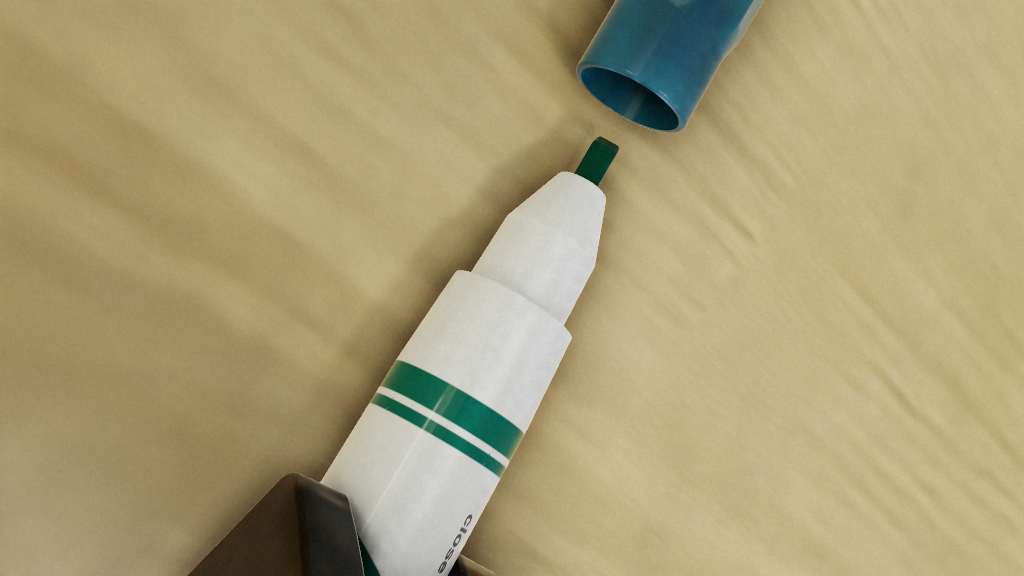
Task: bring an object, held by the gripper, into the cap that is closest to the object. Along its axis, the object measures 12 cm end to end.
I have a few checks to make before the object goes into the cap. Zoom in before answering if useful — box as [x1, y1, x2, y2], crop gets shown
[400, 30, 750, 380]
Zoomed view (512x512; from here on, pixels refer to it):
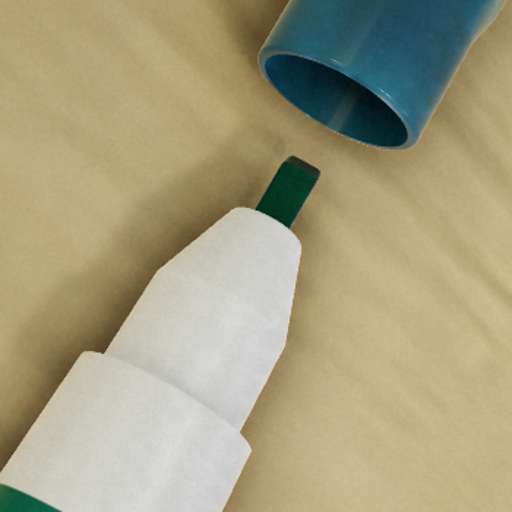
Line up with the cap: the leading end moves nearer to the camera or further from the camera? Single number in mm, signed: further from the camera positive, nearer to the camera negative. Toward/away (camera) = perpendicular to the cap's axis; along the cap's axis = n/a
-5.6
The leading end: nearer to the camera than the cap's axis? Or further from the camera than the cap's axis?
Further
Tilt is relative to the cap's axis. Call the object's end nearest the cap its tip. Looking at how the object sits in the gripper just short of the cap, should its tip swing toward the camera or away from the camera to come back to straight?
Its tip should swing 4° toward the camera.
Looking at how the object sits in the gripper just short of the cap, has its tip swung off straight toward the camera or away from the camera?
Its tip has swung 4° away from the camera.
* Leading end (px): (309, 157)
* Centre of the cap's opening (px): (335, 101)
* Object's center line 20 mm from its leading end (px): (192, 358)
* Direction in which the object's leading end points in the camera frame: [0.49, -0.85, 0.20]
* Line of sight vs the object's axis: 69°
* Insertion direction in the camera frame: [0.49, -0.86, 0.13]
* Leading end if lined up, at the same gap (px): (315, 137)
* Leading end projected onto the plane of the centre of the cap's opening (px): (328, 123)
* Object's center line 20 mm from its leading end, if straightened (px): (191, 362)
